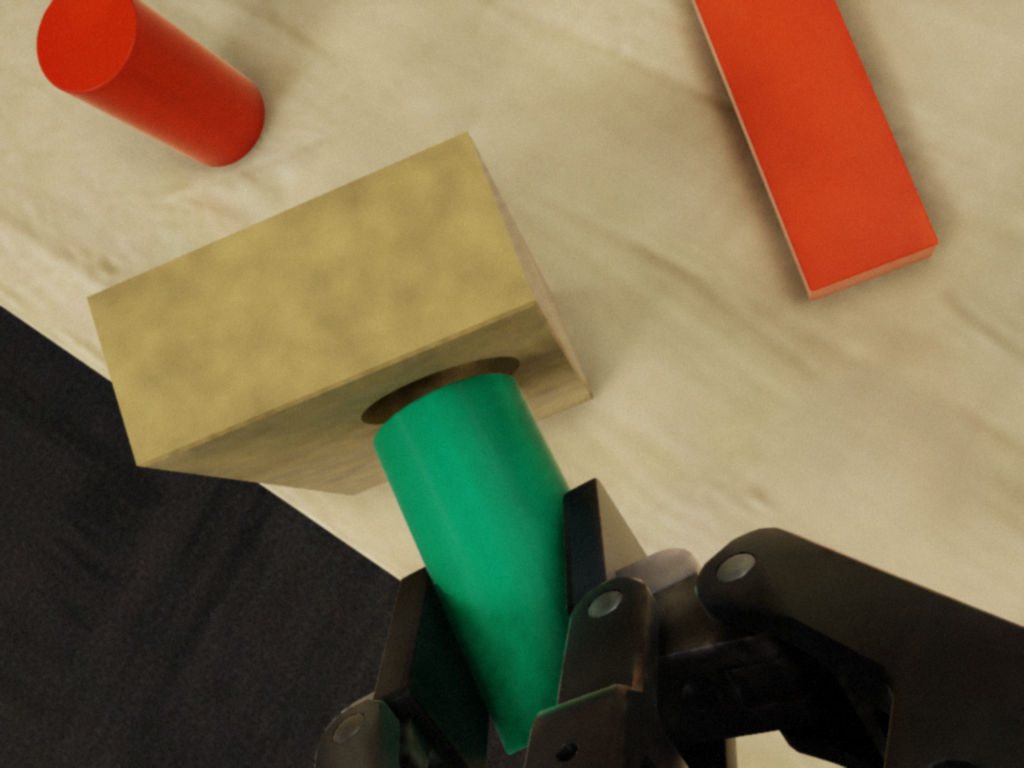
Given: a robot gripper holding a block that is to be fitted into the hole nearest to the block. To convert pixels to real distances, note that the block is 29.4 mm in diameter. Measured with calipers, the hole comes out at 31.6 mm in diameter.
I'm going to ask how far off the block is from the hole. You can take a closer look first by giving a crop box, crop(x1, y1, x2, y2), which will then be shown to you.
crop(200, 180, 750, 730)
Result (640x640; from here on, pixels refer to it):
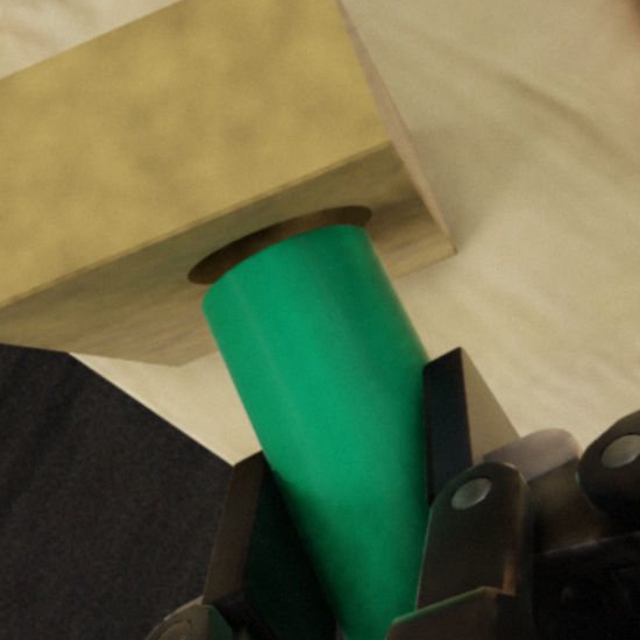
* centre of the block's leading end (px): (285, 271)
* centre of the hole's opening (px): (281, 246)
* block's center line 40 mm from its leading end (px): (392, 500)
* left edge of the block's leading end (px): (201, 309)
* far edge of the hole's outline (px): (287, 265)
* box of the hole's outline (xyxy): [187, 205, 371, 284]
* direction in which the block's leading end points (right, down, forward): [-0.42, -0.85, 0.32]
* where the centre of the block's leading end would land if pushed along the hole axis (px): (276, 248)
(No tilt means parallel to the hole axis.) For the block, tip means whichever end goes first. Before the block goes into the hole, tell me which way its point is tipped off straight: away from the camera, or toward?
Away
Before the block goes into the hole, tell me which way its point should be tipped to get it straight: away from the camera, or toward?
Toward
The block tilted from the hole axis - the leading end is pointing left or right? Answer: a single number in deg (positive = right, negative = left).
-5
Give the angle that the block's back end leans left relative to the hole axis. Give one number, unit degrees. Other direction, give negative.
-5
